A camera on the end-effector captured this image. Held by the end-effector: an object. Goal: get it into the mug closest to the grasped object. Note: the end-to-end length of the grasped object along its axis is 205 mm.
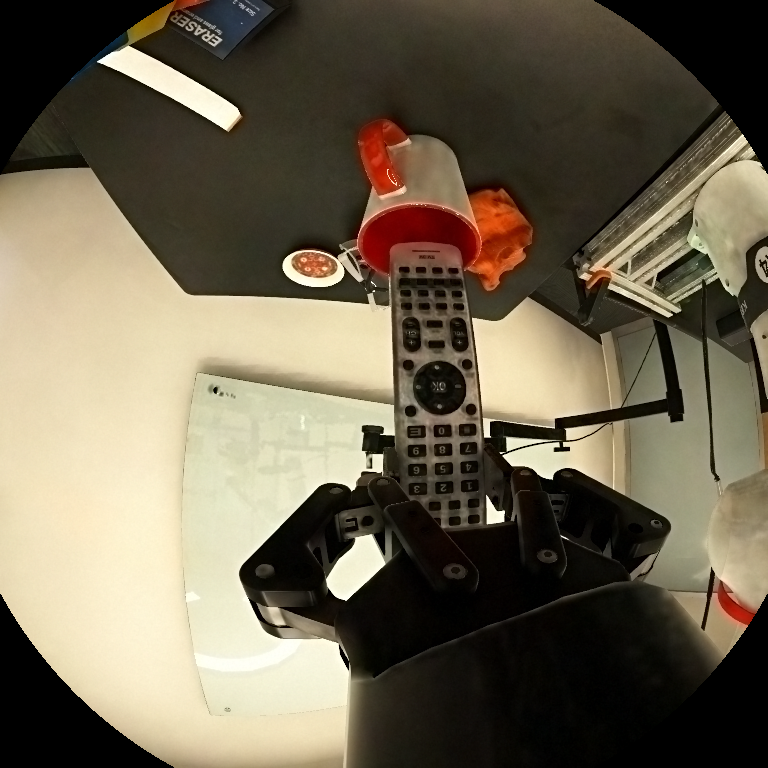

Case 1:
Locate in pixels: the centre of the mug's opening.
(419, 249)
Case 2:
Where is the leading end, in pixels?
(423, 247)
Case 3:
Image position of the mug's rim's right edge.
(476, 251)
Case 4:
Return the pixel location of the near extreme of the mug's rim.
(418, 207)
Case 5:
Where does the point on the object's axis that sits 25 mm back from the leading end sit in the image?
(426, 276)
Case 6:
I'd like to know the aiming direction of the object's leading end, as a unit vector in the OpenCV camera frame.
[-0.02, -0.97, 0.25]
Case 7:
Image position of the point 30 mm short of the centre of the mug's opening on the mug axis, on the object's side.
(419, 282)
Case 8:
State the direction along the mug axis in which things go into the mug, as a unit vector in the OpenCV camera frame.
[0.06, -0.97, 0.24]
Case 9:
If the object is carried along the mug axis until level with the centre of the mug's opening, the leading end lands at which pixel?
(423, 241)
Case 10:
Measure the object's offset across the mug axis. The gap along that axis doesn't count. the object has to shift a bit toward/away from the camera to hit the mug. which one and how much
away, 9.1 mm
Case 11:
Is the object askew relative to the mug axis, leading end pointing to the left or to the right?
Left
